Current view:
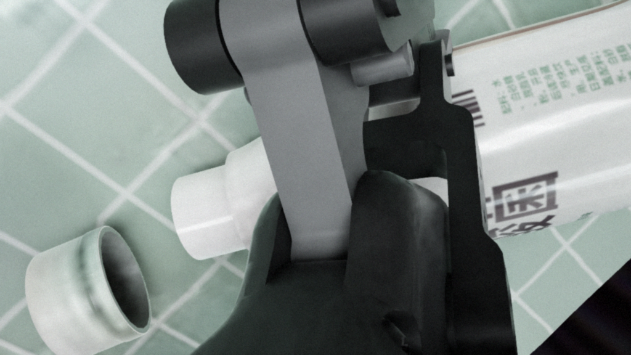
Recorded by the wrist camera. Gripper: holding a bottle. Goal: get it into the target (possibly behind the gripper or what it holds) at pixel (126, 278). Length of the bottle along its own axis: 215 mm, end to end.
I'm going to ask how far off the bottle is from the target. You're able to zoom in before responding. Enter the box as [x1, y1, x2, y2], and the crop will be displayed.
[10, 65, 300, 355]
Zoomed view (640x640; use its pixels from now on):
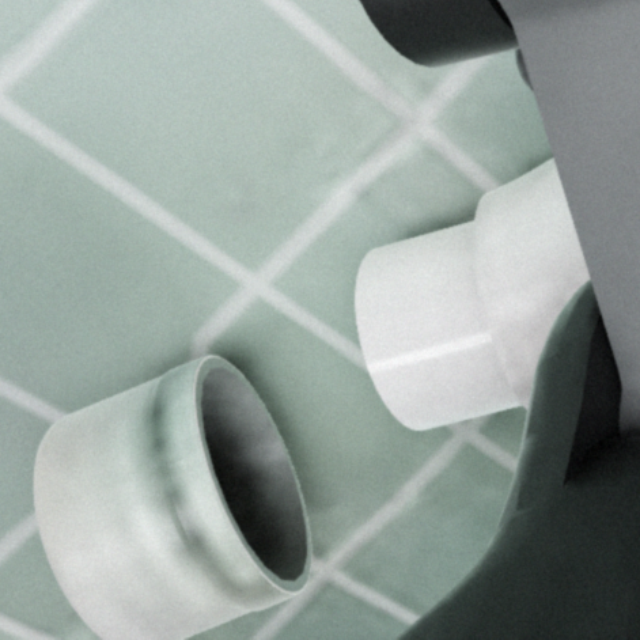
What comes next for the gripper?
Swing the bottle's back end 7° up in the image and 16° farther from the camera, pivoting on its leading end. Shift the bottle 10.7 mm down in the image and 8.2 mm closer to the camera. Then guide it straight in.
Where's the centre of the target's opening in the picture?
(257,472)
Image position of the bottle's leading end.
(403,338)
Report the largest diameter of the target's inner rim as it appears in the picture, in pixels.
229 px
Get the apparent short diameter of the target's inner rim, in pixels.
73 px
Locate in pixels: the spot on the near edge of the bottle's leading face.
(361,347)
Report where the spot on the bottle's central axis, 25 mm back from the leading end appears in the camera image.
(549,299)
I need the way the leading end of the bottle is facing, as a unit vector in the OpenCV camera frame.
[-0.96, 0.26, 0.14]
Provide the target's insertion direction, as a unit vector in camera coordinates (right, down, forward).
[-0.92, 0.37, -0.13]
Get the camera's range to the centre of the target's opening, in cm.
16.8 cm
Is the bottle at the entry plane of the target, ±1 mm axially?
No
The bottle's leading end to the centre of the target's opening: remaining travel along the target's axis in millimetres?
25.6 mm
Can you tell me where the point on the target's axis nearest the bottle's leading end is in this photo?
(421,404)
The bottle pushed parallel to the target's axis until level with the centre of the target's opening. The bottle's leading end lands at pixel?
(247,400)
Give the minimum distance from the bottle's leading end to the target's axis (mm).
13.5 mm
